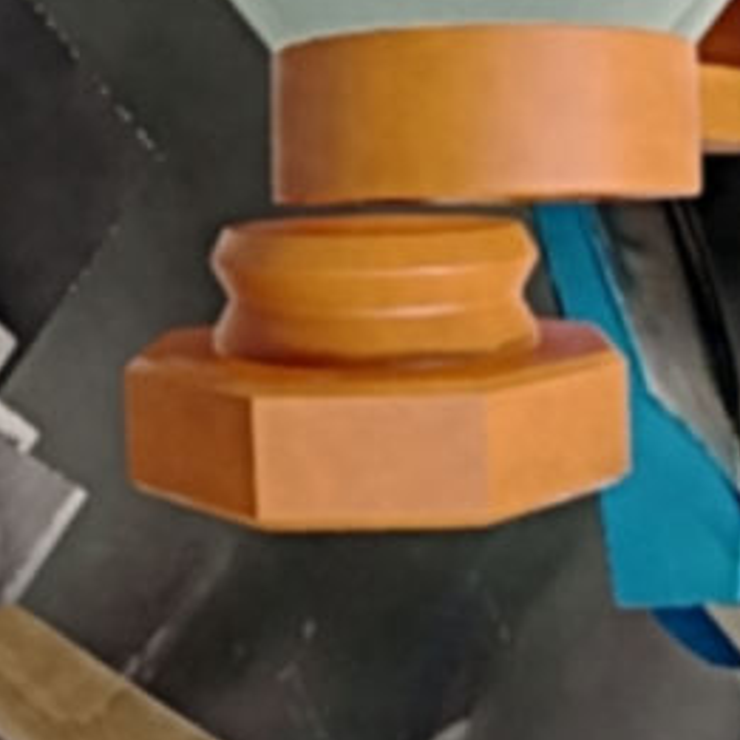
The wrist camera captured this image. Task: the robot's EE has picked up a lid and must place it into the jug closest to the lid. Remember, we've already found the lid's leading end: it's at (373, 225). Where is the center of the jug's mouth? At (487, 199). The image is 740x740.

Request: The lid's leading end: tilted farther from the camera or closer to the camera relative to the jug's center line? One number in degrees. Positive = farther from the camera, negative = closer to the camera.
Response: -4
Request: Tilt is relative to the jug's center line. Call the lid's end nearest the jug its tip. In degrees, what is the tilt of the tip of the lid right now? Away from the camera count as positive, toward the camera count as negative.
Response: -4°
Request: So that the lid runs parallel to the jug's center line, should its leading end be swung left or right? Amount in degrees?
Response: 0°
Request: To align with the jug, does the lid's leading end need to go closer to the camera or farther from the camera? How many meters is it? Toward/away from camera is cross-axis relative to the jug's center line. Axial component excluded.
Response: Can't tell exactly from this view: somewhere between 0.002 m closer and 0.023 m farther. A closer look or another angle would help.
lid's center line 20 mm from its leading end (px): (380, 437)
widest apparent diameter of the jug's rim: 336 px
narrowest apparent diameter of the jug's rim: 6 px
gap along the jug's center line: 0.002 m
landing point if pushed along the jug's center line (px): (372, 201)
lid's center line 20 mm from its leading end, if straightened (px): (378, 439)
